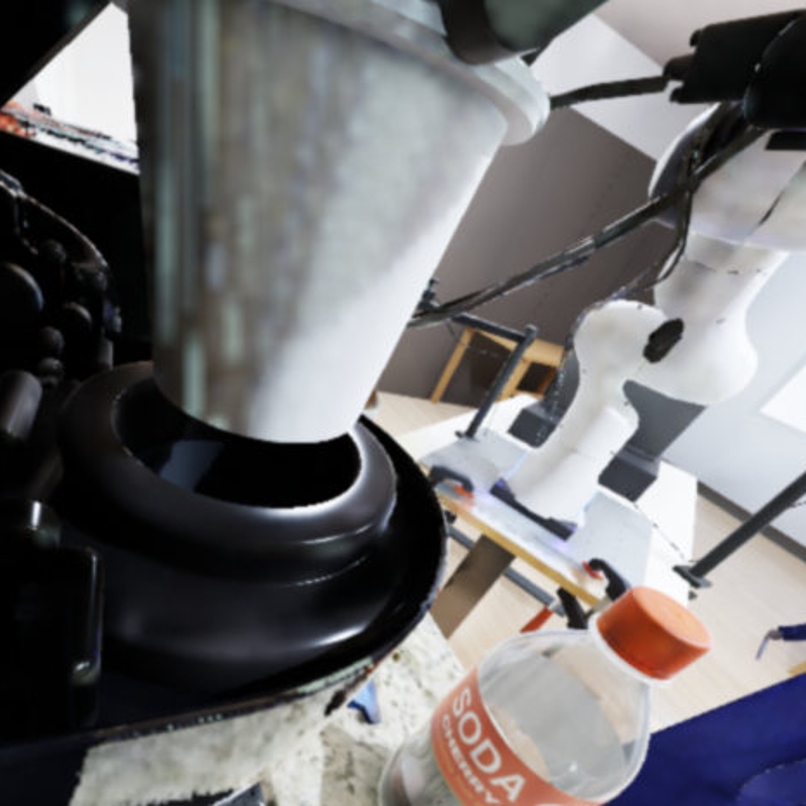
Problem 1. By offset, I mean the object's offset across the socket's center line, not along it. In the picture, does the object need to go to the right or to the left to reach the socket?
It needs to go to the left.

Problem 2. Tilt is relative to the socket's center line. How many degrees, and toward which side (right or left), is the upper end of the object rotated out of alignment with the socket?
2° to the left

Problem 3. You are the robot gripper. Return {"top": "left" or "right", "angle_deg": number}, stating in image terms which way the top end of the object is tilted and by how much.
{"top": "left", "angle_deg": 2}

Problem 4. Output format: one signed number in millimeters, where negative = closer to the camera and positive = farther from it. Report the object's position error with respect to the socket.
-2.0
